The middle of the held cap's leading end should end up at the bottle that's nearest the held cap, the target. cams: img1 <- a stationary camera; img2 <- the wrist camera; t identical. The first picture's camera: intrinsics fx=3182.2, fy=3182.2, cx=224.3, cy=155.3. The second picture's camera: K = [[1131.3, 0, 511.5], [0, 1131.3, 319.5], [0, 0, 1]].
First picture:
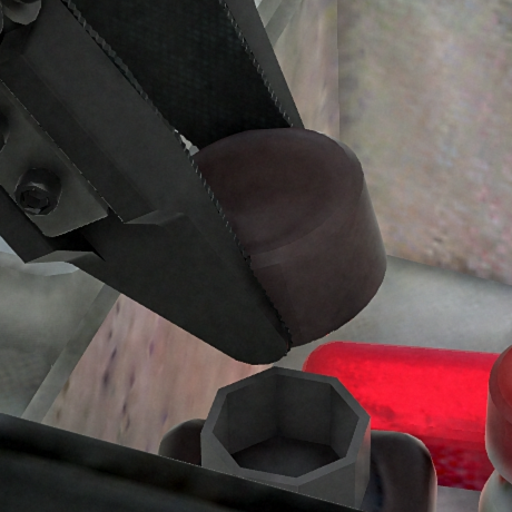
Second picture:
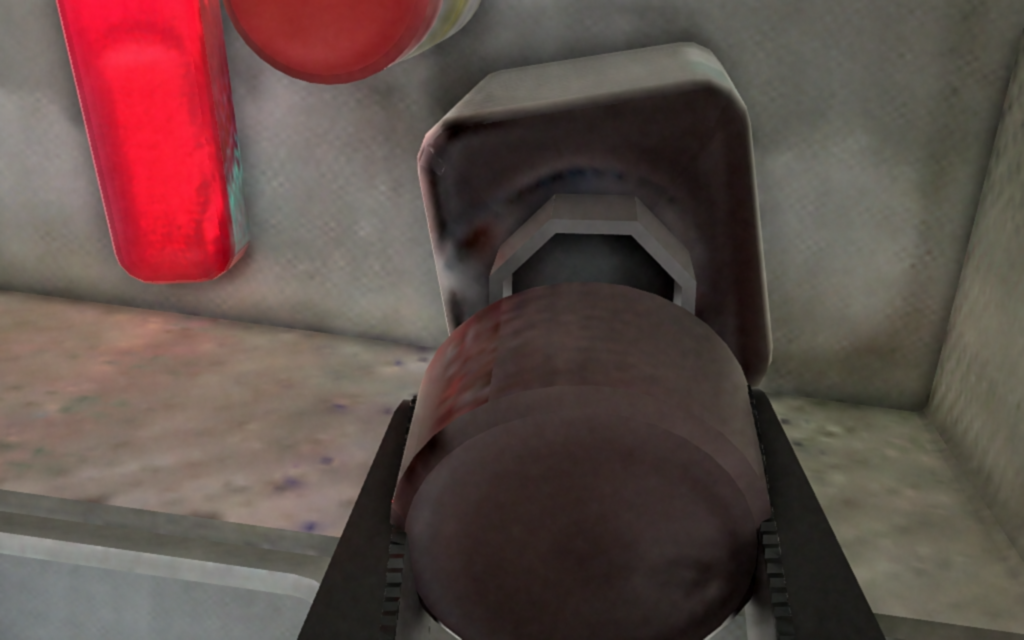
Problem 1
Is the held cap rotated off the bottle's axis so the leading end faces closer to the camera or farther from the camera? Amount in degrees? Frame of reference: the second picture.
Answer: 13° closer
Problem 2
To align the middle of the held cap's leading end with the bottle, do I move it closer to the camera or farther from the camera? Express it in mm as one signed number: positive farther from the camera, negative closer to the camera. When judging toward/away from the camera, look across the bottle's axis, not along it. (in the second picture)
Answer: -0.4
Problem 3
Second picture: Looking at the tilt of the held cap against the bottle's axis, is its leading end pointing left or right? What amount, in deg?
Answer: 2° left
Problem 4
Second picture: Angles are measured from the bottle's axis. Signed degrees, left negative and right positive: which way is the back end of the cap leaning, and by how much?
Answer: +2°
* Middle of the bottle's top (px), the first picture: (286, 424)
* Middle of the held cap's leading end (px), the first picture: (282, 282)
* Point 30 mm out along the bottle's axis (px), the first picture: (284, 255)
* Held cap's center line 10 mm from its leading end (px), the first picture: (263, 223)
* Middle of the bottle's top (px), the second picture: (590, 319)
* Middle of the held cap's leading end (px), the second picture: (583, 422)
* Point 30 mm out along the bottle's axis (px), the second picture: (584, 443)
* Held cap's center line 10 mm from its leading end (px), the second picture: (583, 504)
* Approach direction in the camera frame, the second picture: [0.08, -0.32, 0.94]
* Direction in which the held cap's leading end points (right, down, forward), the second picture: [0.05, -0.53, 0.84]
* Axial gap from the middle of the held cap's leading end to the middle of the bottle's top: 25.2 mm
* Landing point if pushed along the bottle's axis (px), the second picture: (588, 322)
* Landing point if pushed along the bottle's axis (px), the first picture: (283, 423)
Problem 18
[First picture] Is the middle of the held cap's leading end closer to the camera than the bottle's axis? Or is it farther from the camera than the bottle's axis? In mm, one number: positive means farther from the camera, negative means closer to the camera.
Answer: 0.3
